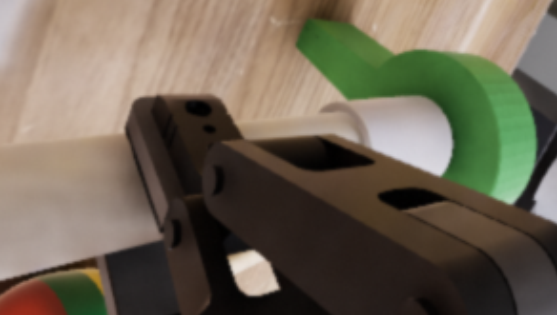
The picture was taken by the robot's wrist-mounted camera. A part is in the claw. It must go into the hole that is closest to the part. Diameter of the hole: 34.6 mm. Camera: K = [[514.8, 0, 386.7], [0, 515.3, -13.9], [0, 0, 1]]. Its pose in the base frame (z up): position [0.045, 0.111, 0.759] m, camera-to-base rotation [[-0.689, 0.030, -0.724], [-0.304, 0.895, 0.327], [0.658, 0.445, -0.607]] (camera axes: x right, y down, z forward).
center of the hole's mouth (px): [418, 139]
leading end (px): [418, 138]
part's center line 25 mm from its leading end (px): [375, 145]
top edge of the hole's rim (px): [411, 97]
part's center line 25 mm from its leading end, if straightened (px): [379, 144]
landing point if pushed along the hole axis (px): [427, 137]
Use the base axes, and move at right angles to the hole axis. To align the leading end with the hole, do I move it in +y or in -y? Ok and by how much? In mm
3 mm +y
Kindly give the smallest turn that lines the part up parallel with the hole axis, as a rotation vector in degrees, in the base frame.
[-1, -3, -4]
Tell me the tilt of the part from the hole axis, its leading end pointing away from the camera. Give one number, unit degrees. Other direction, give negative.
-5
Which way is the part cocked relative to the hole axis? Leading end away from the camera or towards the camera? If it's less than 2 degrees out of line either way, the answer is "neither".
towards
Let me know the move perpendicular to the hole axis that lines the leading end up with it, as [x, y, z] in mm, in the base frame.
[0.7, 3.4, -3.0]
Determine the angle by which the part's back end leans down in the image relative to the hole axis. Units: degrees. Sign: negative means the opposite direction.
1
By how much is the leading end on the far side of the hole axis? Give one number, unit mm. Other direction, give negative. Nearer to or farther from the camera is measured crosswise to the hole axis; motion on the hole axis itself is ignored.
-5
